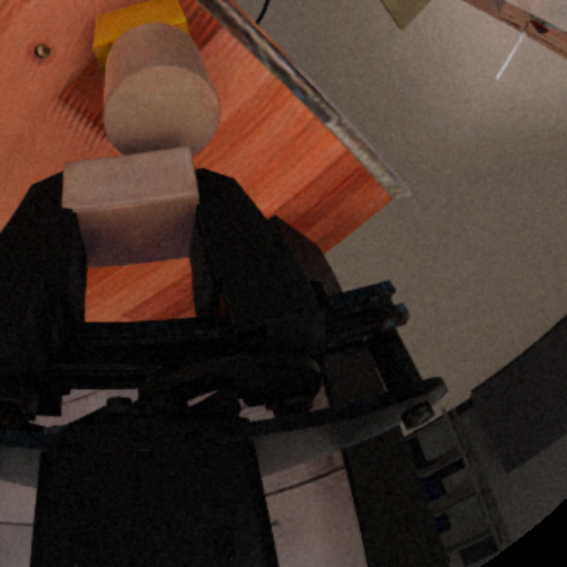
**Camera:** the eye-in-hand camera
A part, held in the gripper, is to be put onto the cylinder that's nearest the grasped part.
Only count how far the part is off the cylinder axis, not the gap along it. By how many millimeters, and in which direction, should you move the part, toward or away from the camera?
17.6 mm toward the camera
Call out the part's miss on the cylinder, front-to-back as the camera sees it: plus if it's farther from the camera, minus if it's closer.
+17.6 mm
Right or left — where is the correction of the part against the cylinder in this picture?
Right
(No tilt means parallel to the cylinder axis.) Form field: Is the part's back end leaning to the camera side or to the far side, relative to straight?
The back end leans 12° to the far side.
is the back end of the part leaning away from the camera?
yes
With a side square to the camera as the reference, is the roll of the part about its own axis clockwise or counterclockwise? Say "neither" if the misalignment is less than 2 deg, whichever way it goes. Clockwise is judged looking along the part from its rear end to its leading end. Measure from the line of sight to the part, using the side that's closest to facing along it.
counterclockwise
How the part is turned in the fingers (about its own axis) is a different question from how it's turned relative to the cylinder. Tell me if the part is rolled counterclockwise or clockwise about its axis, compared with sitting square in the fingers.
counterclockwise
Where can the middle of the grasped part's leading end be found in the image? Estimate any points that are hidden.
(134, 189)
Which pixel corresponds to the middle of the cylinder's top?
(162, 119)
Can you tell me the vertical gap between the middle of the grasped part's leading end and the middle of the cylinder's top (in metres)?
0.0043
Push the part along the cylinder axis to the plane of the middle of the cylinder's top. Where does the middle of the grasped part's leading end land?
(134, 178)
